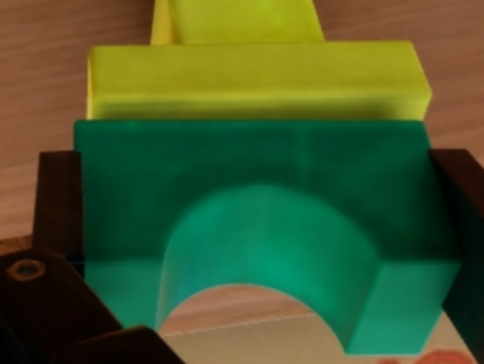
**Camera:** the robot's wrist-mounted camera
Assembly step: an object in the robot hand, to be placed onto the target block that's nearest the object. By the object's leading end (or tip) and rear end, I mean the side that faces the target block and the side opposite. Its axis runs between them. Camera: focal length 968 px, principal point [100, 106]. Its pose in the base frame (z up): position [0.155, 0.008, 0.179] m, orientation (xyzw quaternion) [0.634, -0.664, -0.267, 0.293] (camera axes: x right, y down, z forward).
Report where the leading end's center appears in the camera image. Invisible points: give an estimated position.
[239, 171]
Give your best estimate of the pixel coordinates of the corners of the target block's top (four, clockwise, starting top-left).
[90, 99], [437, 93], [396, 196], [88, 204]
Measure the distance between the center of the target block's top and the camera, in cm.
18.2 cm
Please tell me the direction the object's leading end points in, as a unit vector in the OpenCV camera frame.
[-0.02, -0.73, 0.69]
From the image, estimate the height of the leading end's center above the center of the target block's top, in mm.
3.6 mm
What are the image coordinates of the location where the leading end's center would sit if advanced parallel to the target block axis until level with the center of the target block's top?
[236, 156]
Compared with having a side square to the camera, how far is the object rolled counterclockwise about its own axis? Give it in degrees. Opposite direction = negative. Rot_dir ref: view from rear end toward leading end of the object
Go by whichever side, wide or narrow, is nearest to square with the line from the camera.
-13
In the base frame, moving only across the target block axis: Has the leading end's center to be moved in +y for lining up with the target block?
No
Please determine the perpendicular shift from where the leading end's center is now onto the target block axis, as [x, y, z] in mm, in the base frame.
[1.0, -3.2, 0.0]
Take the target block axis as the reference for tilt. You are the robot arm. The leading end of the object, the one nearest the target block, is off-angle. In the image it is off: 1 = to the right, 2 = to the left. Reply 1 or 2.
1
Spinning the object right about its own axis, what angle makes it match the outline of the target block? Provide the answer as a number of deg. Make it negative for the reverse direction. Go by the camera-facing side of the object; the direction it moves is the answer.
0
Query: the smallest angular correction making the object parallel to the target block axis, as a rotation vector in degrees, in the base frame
[2, 0, 0]
